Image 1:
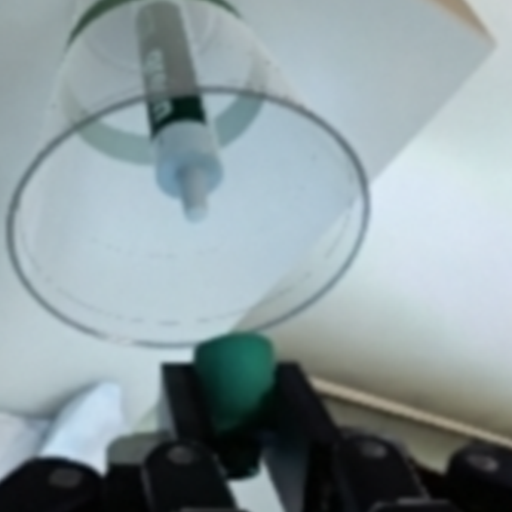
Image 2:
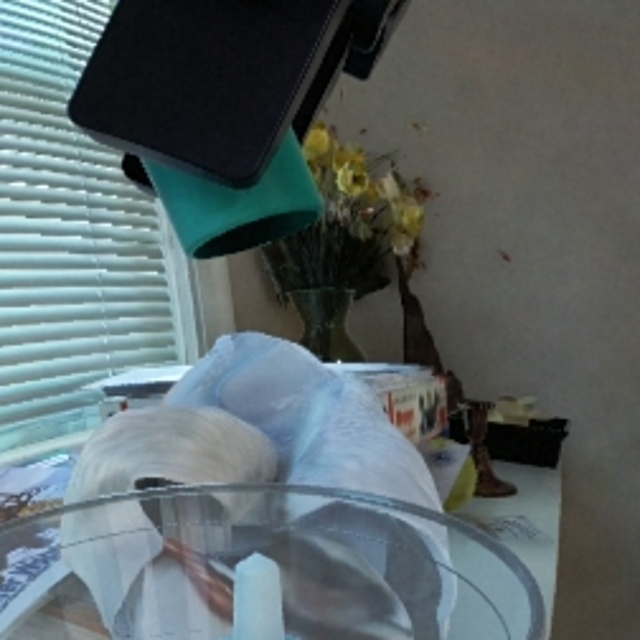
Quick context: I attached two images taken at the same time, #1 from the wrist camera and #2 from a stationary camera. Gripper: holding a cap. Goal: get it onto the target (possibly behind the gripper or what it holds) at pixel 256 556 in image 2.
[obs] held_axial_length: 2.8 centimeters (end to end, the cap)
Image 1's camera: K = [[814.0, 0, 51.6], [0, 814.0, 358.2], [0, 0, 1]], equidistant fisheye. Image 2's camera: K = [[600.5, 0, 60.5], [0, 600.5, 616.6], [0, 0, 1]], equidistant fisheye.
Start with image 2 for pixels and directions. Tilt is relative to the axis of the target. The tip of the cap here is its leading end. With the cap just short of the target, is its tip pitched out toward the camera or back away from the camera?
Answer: Out toward the camera
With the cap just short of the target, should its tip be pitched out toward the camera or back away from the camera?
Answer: Back away from the camera
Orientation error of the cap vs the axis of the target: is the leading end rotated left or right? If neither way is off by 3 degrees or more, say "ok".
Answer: Right
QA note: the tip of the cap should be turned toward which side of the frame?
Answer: Left
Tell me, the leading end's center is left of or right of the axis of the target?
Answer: Right
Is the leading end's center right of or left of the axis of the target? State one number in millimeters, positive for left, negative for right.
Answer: -3.4
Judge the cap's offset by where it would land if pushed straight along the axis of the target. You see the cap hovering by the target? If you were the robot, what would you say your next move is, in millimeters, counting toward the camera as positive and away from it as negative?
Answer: -2.0 mm
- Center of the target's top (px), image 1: (197, 218)
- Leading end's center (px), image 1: (232, 347)
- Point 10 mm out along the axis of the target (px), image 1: (202, 248)
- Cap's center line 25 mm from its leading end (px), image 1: (235, 463)
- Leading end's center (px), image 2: (256, 237)
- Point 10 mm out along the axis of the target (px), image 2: (253, 485)
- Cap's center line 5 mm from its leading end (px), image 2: (241, 201)
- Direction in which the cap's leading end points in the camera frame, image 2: [0.32, 0.91, 0.25]
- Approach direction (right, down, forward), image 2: [0.14, 0.91, 0.40]
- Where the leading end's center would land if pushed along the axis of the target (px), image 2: (281, 561)
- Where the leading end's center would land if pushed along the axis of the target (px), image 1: (206, 208)
